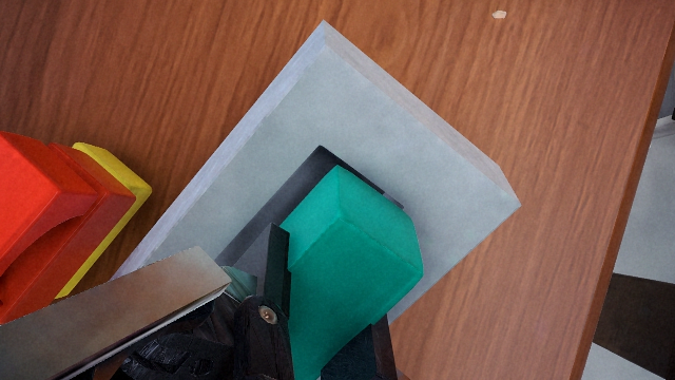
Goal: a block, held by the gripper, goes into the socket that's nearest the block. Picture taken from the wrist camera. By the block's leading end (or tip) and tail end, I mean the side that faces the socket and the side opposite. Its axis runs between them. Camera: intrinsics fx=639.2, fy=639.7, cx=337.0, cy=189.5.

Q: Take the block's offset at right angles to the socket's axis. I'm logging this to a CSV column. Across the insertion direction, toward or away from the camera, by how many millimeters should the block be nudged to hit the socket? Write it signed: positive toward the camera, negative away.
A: 3

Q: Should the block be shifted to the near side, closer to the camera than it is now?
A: Yes

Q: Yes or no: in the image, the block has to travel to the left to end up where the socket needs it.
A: Yes

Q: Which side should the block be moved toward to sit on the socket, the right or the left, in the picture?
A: left

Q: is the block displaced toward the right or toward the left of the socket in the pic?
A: toward the right
